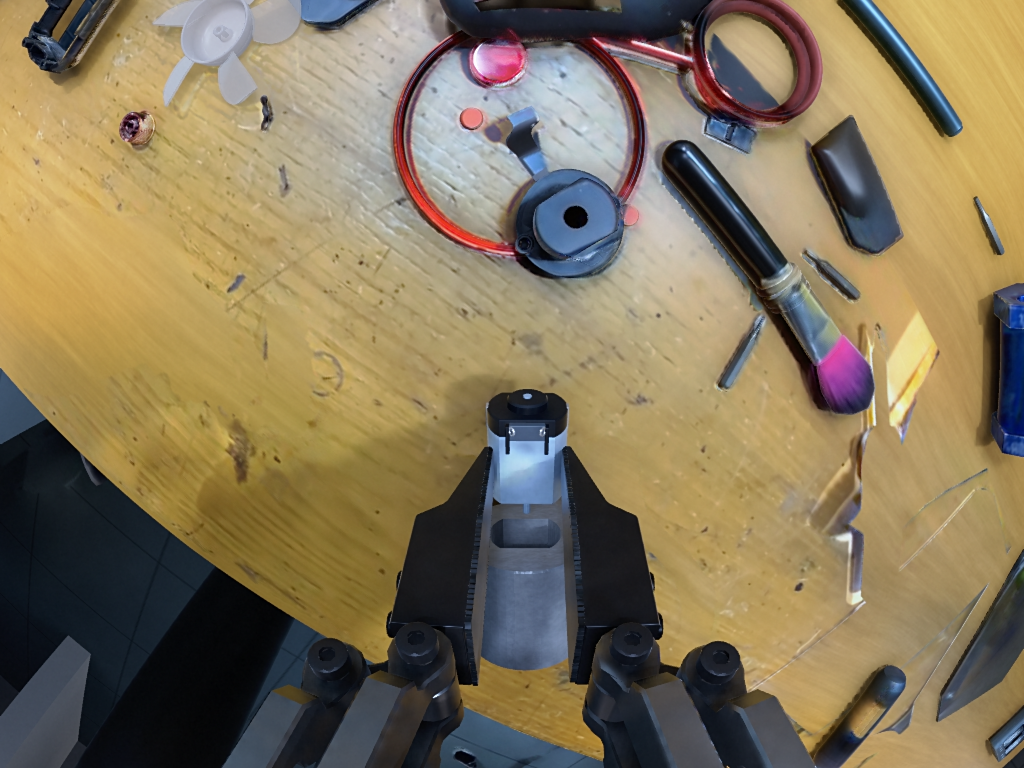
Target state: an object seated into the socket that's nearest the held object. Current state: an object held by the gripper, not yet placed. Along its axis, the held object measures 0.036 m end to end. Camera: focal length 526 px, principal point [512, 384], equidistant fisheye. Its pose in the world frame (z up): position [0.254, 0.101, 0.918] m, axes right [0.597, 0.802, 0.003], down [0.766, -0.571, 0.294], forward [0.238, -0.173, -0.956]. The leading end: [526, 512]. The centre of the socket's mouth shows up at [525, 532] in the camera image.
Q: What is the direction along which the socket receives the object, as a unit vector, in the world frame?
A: [0.81, -0.58, 0.00]

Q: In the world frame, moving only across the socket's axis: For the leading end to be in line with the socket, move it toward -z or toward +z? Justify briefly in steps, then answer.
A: Move to the right ≈ -0.4 mm, along [0.58, 0.81, 0.02]
Move further from the camera ≈ 3.1 mm, along [0.01, 0.02, -1.00]
z: -0.4 × 0.02 + 3.1 × -1.0 = -3.1 mm
=> -z

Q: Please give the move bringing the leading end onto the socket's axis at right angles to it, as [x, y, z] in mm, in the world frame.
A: [-0.2, -0.3, -3.1]

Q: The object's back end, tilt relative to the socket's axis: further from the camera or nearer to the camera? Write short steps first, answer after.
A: If it were straight, the object would be seen about 59° from end-on
It's seen about 51° from end-on
Its back end leans 59 - 51 = 8° nearer to the camera, so its leading end points further from the camera
=> Nearer

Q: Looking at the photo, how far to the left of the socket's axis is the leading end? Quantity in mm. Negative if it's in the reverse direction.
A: -0.4

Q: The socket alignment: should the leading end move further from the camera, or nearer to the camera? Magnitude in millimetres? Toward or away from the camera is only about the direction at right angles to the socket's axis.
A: Further, 3.1 mm

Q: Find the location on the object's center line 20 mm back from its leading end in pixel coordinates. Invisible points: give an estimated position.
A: [527, 451]

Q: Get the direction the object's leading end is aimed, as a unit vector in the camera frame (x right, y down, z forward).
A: [0.01, 0.90, 0.43]

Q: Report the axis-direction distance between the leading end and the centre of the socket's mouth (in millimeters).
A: 8.9 mm

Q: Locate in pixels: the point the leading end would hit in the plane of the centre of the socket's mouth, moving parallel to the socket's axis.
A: [526, 538]
